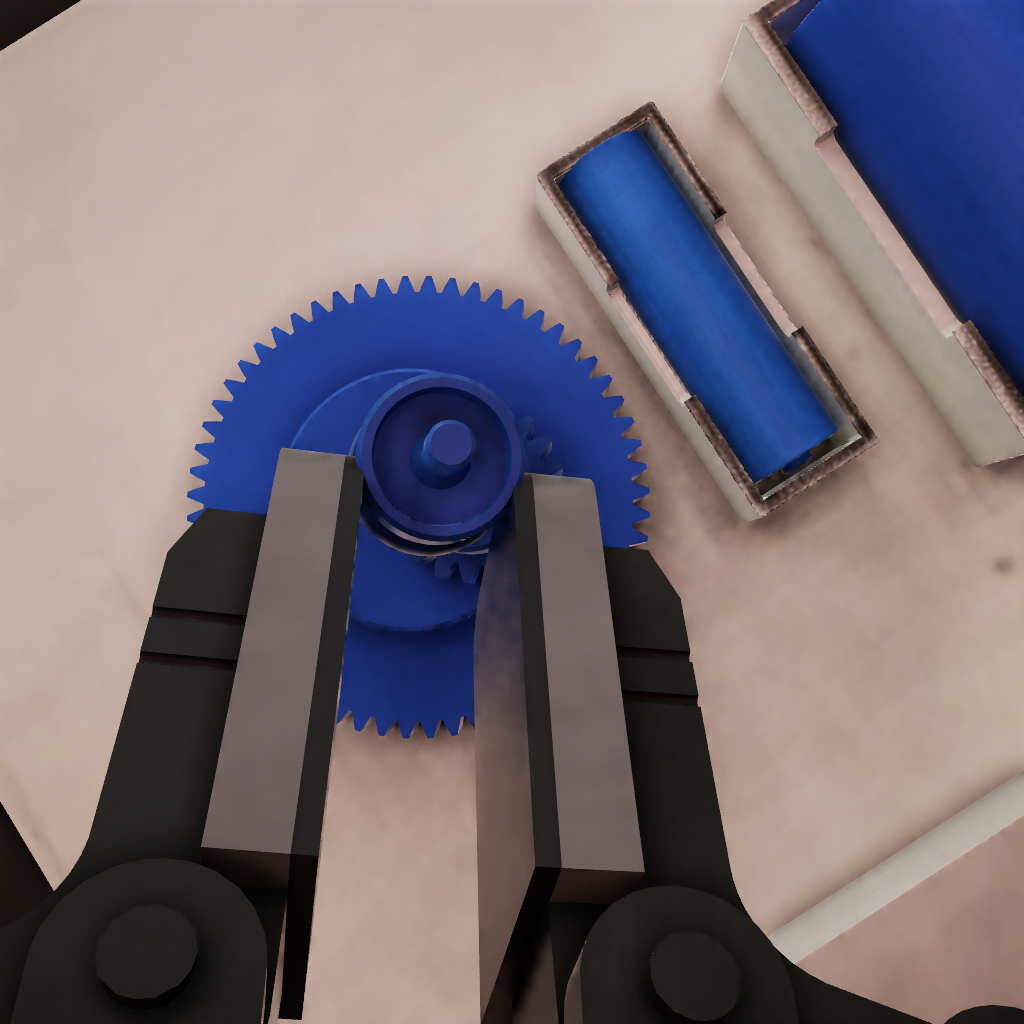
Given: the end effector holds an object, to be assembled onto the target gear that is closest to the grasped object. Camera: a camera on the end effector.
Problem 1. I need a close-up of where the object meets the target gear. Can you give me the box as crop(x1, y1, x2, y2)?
crop(280, 350, 640, 710)
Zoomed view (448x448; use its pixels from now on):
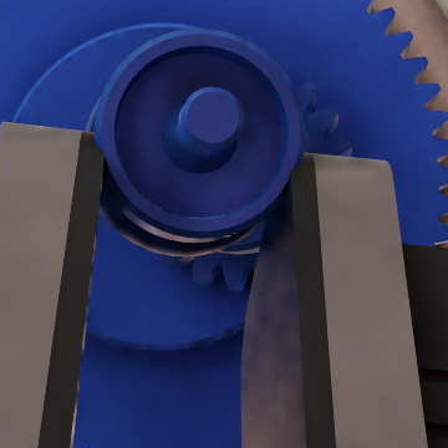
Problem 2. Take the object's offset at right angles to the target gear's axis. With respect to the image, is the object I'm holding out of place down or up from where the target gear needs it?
down
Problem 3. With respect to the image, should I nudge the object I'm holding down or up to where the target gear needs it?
up
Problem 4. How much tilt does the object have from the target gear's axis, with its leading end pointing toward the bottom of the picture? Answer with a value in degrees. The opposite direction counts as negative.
0.8
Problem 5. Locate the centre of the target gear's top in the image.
(231, 163)
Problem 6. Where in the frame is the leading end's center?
(183, 157)
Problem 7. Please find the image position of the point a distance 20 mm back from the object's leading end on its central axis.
(209, 121)
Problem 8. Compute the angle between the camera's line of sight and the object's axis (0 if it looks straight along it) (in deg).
7.4 degrees
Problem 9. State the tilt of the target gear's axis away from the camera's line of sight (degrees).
6.1 degrees
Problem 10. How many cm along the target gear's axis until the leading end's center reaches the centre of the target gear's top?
Hard to tell when looking along the axis: about 1.60 to 3.00 cm. A look from the side would help.
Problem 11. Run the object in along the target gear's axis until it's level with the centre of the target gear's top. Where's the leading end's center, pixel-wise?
(207, 180)
